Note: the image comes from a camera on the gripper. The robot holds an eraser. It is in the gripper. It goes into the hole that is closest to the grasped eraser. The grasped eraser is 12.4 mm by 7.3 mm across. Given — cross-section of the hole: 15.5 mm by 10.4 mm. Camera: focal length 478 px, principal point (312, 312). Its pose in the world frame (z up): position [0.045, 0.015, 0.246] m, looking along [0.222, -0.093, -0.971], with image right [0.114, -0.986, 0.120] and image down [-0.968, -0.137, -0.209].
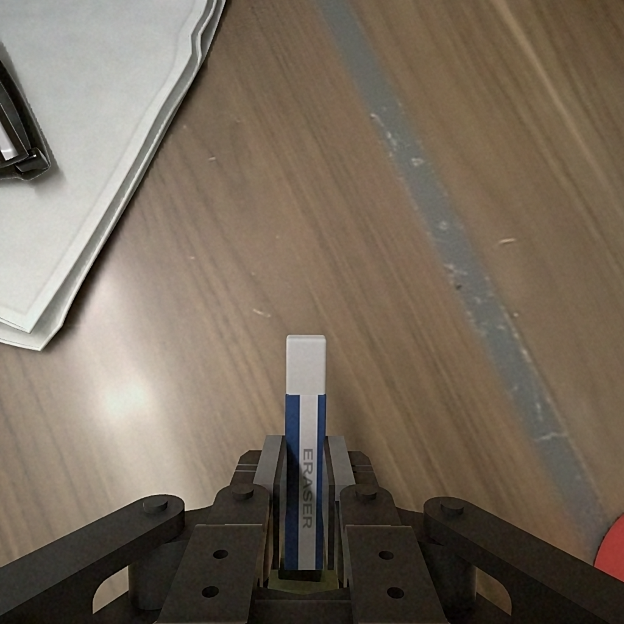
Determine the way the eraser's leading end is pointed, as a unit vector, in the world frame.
[-0.93, -0.14, -0.34]

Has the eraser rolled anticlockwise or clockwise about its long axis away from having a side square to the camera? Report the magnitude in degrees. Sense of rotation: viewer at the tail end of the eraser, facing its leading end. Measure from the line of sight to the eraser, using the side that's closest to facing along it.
1° anticlockwise

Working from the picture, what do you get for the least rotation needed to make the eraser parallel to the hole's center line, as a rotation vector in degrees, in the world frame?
[2, 0, -6]

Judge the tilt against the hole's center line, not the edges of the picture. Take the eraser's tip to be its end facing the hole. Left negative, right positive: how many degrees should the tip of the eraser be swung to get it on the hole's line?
-7°

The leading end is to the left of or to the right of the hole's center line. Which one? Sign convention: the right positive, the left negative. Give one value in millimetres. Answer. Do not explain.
0

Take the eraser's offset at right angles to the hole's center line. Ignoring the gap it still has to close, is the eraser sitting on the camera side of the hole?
Yes

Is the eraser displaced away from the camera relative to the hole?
No

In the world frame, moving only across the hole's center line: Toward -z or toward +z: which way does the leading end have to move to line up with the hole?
-z

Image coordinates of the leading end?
(303, 563)

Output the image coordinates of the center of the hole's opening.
(301, 569)

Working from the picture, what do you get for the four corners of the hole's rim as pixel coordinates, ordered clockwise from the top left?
(278, 557), (323, 561), (326, 582), (278, 579)

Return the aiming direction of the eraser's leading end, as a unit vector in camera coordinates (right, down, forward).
[-0.01, 0.99, 0.14]

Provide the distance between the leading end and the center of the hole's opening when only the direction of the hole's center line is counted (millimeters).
4

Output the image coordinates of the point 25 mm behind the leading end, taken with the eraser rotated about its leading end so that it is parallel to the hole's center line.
(313, 491)

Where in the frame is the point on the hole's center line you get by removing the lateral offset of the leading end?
(302, 559)

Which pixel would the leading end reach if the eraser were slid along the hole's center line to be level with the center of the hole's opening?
(302, 573)
